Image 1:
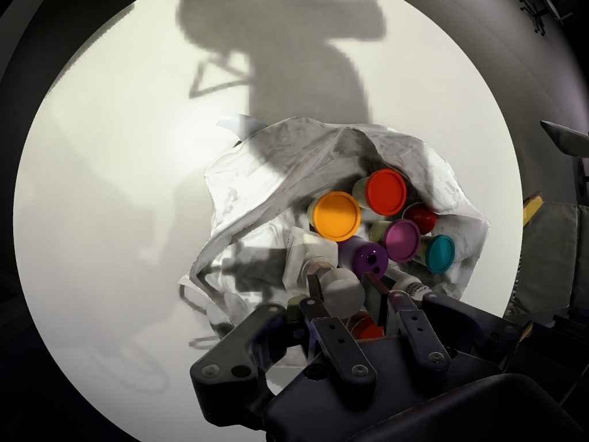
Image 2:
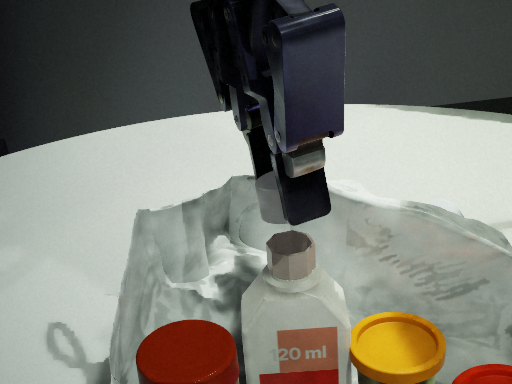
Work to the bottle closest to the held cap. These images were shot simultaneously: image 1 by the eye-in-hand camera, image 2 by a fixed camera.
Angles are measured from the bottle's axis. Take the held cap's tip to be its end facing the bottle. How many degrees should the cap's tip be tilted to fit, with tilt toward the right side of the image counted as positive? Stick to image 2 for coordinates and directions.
-7.6°
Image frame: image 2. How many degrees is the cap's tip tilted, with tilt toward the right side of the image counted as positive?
7.6°
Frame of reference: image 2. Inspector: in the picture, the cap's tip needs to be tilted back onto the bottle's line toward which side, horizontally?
Left
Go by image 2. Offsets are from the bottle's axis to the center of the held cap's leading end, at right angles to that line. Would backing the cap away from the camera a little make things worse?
No
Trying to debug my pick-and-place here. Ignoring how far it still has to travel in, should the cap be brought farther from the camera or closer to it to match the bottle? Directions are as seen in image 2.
Farther
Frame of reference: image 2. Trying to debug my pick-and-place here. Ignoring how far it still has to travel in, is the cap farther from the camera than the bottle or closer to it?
Closer
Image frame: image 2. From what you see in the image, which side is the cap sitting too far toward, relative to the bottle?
The right
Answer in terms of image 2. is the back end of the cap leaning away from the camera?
yes
